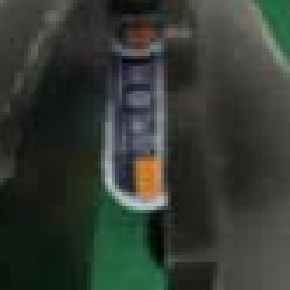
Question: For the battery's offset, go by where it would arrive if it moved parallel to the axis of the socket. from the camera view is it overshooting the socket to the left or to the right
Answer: to the left

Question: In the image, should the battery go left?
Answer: No

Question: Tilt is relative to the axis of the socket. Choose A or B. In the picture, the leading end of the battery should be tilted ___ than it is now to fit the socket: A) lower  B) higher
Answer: B

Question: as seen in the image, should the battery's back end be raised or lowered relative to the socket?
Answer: it should be lowered.

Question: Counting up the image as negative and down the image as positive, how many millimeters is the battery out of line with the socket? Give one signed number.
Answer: -7.0 mm

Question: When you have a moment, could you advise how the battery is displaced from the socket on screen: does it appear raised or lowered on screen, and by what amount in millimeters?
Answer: Raised, 7.0 mm
